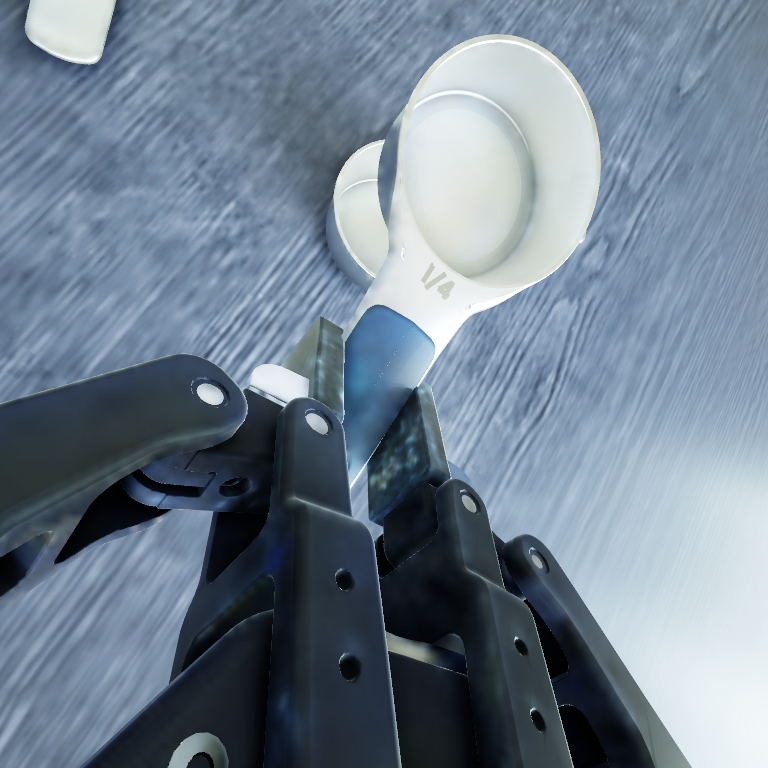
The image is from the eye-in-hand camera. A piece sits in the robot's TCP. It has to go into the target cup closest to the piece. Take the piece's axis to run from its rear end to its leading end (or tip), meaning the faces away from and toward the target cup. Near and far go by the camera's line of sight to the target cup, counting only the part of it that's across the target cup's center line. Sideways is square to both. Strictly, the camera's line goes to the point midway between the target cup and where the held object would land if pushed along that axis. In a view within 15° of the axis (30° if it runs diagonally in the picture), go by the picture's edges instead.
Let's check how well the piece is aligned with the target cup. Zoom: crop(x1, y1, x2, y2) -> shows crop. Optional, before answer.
crop(240, 0, 710, 470)
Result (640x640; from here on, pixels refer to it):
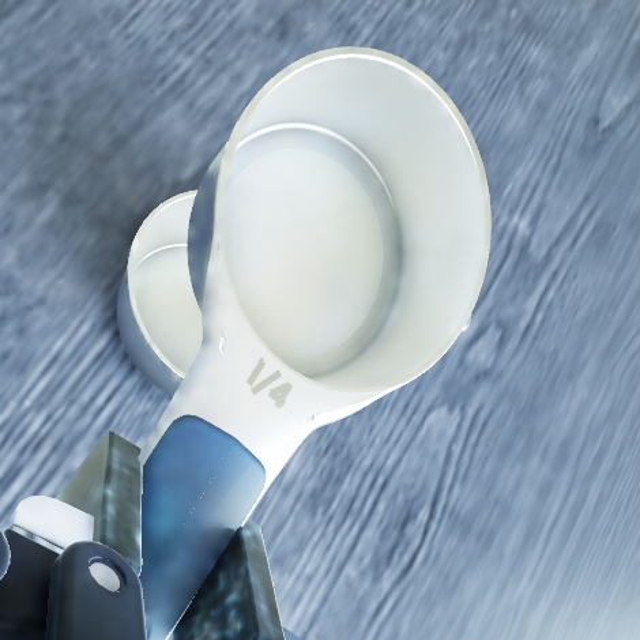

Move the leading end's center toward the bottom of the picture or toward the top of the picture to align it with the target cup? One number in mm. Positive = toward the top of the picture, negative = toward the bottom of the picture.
+5.4

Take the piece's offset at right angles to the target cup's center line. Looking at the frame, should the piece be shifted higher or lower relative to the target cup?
Higher

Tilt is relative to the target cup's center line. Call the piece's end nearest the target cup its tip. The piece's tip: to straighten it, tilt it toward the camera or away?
Toward, by 11°.

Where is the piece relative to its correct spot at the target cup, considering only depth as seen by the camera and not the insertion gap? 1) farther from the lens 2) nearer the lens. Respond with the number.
2

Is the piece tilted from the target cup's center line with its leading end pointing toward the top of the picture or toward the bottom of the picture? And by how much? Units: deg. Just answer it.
9 degrees up

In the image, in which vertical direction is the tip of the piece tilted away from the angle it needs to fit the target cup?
Up

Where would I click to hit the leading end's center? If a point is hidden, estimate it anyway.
[299, 257]

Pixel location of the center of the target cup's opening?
[227, 292]

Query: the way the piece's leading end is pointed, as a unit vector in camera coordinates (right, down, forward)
[-0.34, -0.21, 0.92]

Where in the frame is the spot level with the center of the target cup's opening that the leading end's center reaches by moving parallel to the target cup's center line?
[200, 339]

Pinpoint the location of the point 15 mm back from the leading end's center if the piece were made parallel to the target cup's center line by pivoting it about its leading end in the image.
[339, 225]

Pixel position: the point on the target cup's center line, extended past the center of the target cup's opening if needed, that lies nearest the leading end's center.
[333, 195]
